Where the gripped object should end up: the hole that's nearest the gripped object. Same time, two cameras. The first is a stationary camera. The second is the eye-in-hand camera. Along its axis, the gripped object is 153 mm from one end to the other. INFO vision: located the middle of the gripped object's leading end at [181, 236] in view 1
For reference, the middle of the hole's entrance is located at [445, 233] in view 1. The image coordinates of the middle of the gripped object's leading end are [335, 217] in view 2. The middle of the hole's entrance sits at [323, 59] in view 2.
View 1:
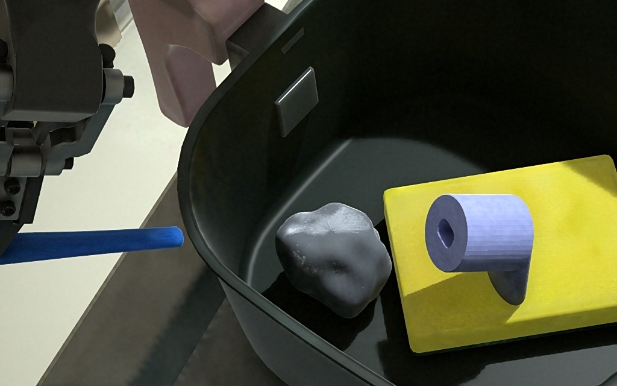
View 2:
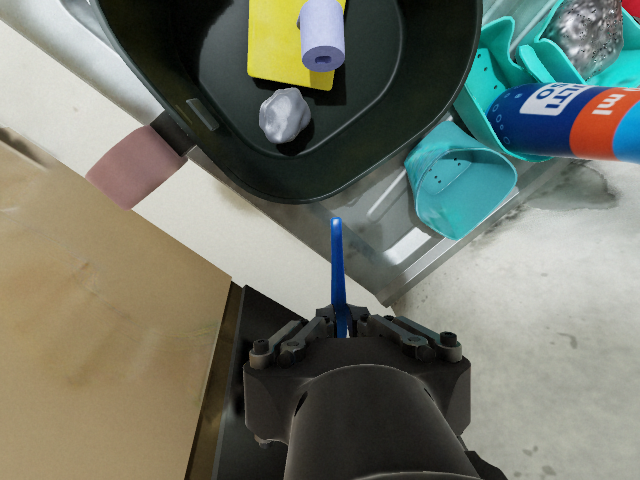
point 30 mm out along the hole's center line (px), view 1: [386, 233]
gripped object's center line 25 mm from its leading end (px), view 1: [117, 241]
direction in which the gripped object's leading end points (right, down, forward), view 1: [0.92, -0.05, 0.40]
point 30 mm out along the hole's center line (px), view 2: [325, 98]
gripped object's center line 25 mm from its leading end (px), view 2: [337, 248]
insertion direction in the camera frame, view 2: [-0.05, -1.00, -0.03]
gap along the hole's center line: 124 mm
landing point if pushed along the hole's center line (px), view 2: [328, 56]
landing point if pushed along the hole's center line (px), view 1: [453, 234]
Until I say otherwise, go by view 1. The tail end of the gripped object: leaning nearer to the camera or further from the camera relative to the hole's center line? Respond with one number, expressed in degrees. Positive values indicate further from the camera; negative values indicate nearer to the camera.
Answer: 4
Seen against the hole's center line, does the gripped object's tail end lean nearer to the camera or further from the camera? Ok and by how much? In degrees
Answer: 4° further
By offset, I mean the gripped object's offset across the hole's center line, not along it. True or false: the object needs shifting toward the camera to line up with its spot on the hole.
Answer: False
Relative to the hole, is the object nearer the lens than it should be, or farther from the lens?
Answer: Nearer
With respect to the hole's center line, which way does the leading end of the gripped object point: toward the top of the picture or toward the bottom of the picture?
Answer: up
